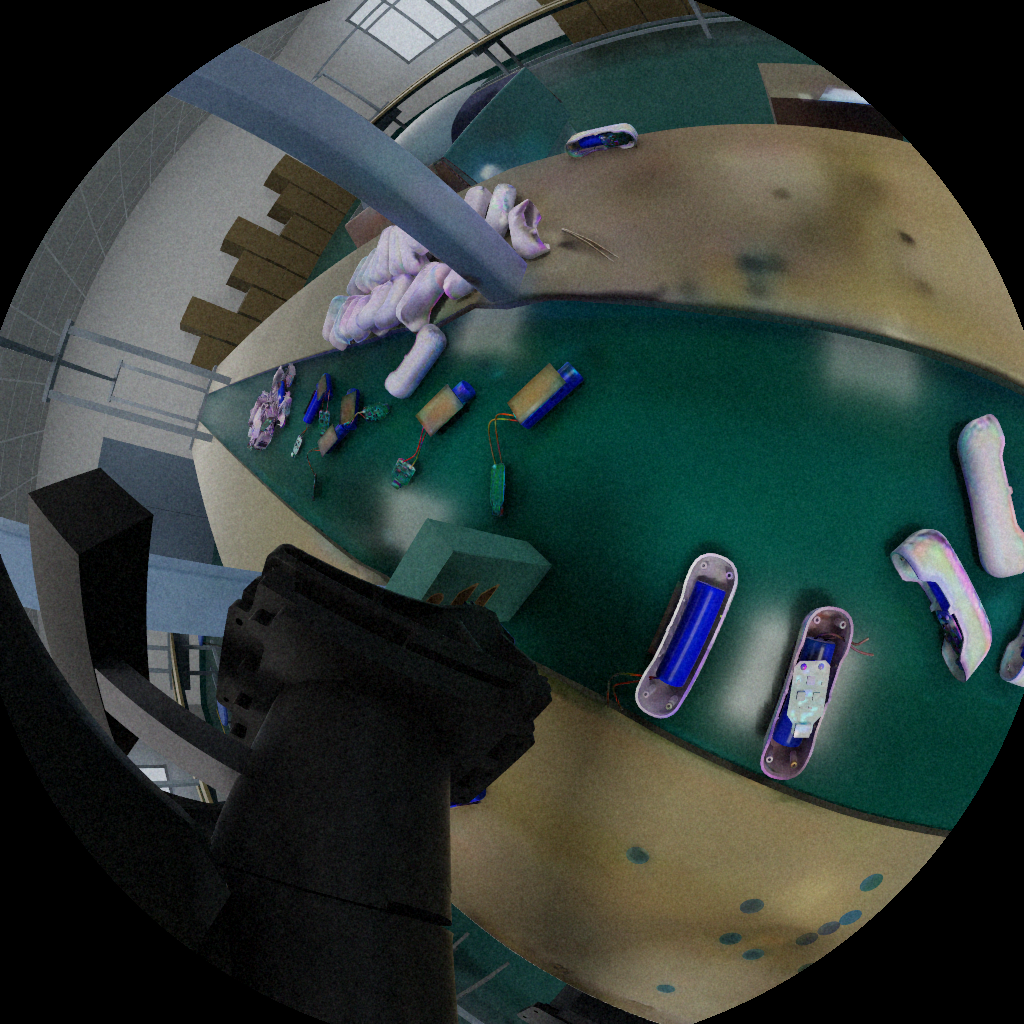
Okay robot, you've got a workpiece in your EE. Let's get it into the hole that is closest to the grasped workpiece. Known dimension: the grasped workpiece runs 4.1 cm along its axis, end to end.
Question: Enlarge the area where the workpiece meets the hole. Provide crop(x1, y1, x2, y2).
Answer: crop(420, 550, 520, 650)
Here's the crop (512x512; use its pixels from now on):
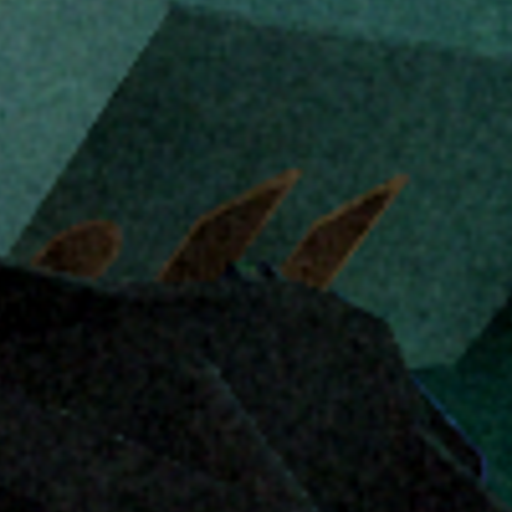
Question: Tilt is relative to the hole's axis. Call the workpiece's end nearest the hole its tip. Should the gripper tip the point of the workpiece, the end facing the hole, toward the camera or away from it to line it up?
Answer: Toward the camera
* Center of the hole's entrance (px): (203, 262)
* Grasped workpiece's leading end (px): (224, 291)
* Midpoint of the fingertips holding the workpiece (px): (281, 384)
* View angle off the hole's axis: 61°
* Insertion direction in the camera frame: [-0.60, -0.57, 0.56]
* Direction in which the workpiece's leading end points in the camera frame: [-0.60, -0.51, 0.62]
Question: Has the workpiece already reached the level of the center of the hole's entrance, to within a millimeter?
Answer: No
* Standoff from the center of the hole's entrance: 4.7 mm
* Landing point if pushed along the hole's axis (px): (202, 262)
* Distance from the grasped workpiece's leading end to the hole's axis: 0.1 mm
